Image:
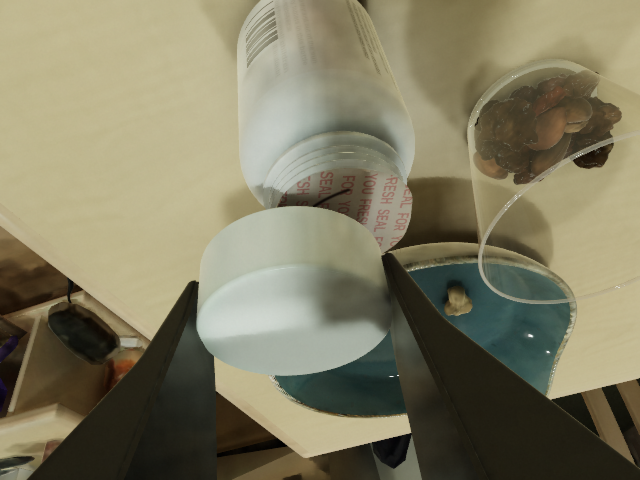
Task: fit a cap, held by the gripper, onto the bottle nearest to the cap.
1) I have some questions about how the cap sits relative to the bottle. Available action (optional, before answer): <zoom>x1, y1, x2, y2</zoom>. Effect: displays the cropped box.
<zoom>110, 40, 490, 420</zoom>
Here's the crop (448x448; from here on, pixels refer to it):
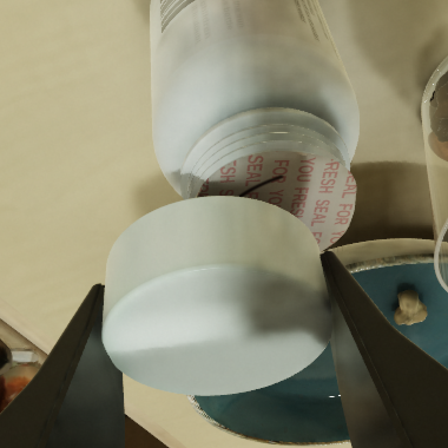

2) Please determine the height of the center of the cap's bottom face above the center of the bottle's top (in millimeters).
9.4 mm

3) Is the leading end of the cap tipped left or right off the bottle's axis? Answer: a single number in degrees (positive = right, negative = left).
1

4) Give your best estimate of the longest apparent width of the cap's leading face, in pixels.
213 px

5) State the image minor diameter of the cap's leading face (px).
136 px

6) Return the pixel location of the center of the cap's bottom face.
(215,271)

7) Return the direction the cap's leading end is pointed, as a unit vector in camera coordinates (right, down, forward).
[-0.10, -0.73, 0.67]

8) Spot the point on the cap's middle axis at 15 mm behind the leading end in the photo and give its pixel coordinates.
(219,332)

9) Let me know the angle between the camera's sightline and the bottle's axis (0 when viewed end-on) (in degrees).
48°

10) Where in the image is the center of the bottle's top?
(274,218)

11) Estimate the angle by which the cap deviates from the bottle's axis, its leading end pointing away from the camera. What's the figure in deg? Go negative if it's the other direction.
2

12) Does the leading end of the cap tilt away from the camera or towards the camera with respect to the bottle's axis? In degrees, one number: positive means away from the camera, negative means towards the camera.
2

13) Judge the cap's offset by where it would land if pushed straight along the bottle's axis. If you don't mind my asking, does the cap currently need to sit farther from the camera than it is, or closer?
closer

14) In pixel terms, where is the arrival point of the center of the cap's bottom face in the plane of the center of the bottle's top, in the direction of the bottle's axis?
(211,238)
